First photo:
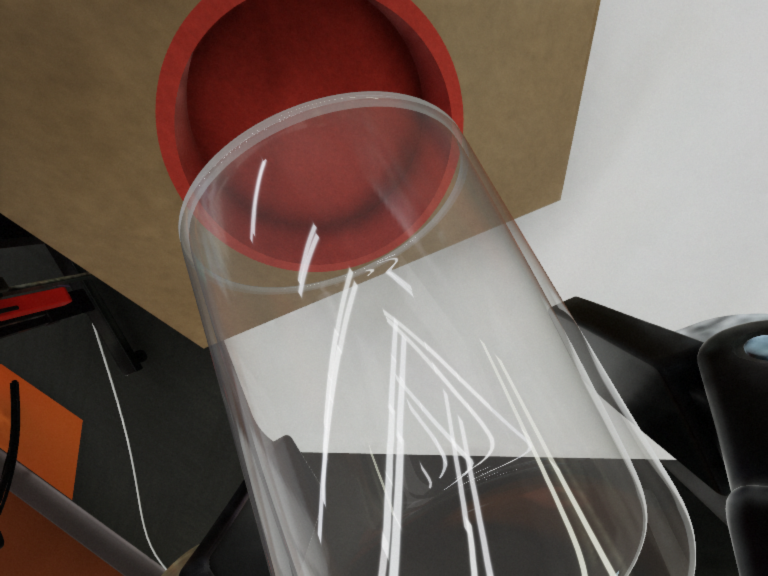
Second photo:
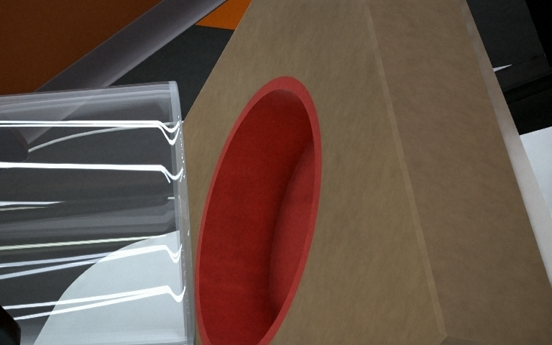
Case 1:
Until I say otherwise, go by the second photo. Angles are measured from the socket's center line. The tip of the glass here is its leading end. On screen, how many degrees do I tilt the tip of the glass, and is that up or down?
17°, down

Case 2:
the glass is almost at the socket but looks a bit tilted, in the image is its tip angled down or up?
its tip is angled up.

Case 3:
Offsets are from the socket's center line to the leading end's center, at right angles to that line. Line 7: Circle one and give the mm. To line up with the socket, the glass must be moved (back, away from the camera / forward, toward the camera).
Forward, toward the camera, 8.4 mm

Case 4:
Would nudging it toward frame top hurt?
No

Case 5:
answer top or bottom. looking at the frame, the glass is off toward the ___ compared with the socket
bottom

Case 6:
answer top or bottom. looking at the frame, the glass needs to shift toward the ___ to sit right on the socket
top

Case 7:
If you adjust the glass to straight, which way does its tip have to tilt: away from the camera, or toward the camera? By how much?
Away from the camera, 17 degrees

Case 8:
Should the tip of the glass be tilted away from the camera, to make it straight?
Yes
